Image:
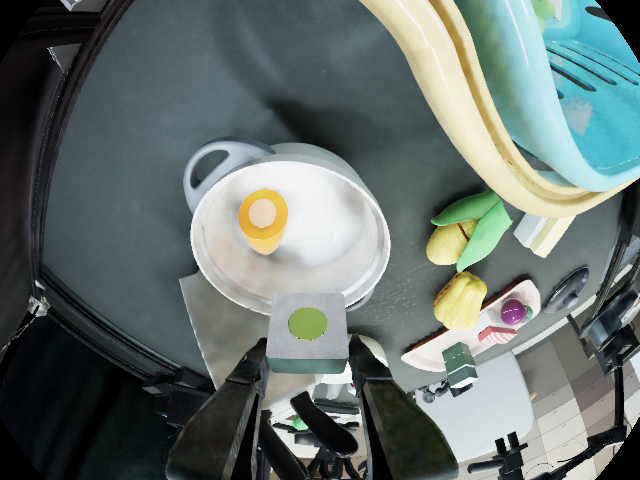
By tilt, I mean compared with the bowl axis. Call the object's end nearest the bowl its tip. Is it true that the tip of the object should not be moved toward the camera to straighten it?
Yes

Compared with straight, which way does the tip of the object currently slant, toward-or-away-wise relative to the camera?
Toward the camera

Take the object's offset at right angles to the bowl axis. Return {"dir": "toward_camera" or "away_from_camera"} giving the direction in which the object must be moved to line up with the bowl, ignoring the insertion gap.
{"dir": "toward_camera"}

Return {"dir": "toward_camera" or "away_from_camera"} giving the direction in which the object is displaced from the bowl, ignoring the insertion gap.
{"dir": "away_from_camera"}

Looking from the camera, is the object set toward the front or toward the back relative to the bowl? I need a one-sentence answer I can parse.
It is set toward the back.

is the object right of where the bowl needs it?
yes

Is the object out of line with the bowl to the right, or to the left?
right
